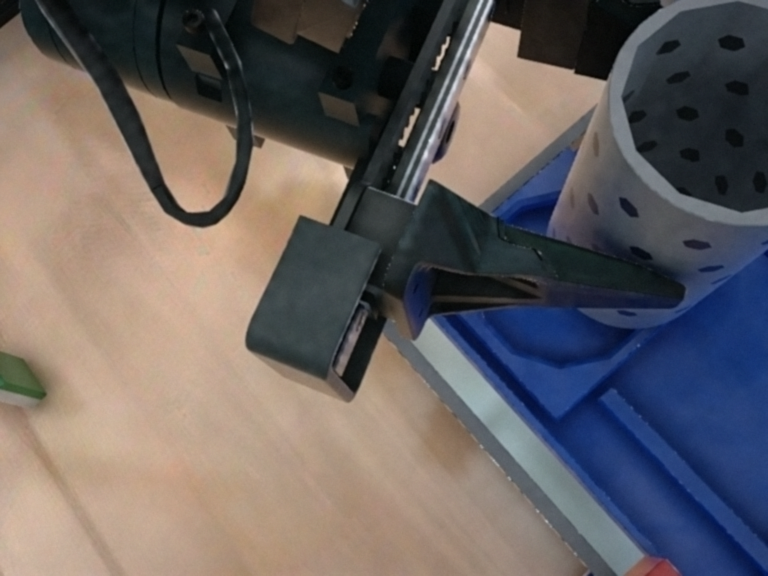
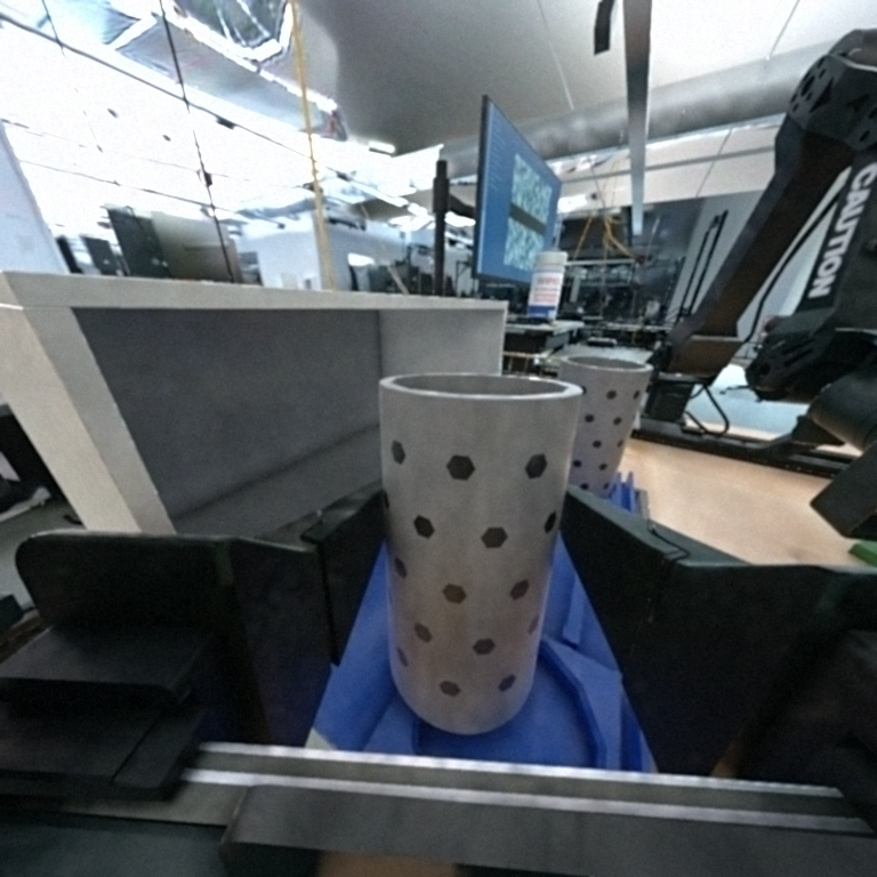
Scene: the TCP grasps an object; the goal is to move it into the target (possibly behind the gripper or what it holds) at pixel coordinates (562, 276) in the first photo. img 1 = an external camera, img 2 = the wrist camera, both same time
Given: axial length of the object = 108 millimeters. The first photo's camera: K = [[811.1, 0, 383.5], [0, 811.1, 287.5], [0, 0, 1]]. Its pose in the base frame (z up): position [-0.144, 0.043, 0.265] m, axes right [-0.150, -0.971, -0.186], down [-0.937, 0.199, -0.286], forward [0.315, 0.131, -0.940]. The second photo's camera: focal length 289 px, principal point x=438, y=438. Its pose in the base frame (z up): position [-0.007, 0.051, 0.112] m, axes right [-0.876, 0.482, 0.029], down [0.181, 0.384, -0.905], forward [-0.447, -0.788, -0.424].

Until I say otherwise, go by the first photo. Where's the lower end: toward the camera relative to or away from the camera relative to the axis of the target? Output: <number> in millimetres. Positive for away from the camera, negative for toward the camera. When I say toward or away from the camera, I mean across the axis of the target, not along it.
12.6
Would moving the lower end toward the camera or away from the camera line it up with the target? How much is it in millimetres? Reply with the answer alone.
toward, 12.6 mm
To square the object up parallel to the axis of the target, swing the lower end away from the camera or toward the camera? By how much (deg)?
0°
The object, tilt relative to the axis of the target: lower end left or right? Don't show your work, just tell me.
left
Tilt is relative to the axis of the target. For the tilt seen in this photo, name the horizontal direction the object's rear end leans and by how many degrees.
Right, 8°
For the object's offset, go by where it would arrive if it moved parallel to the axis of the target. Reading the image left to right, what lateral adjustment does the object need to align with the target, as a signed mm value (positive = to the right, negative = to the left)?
-20.8 mm
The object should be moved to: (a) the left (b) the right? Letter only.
a
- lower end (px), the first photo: x=628, y=248
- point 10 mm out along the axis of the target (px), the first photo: x=563, y=267
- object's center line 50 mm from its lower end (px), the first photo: x=668, y=196
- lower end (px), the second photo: x=460, y=645
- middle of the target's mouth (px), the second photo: x=503, y=712
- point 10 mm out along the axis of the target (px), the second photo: x=507, y=697
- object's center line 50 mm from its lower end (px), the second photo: x=466, y=543
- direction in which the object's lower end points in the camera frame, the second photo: [-0.02, 0.95, 0.30]
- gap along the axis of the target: 5.6 mm
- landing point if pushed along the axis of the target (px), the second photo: x=459, y=653
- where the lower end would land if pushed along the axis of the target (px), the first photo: x=627, y=253
